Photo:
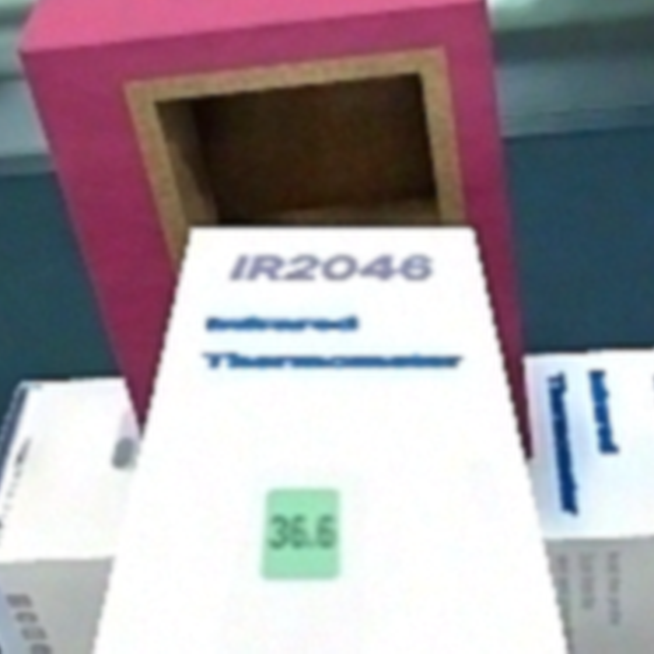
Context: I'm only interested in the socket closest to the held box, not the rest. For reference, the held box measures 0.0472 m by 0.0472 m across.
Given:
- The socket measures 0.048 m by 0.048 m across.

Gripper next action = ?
Swing the held box's back end 14.0° to the far side, pivoting on its leading end. Twist it 8.5° counterclockwise, as seen from its back end. Shift the held box 5.7 mm left and 13.5 mm to the near side. Then push it straight in.
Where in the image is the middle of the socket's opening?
[307, 191]
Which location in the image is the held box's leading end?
[331, 348]
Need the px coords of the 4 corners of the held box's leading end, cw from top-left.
[192, 225], [471, 225], [462, 464], [199, 465]
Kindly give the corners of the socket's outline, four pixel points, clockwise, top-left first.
[153, 101], [420, 71], [448, 274], [206, 298]
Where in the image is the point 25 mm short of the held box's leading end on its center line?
[331, 439]
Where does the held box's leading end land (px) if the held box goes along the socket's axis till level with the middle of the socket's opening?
[335, 247]
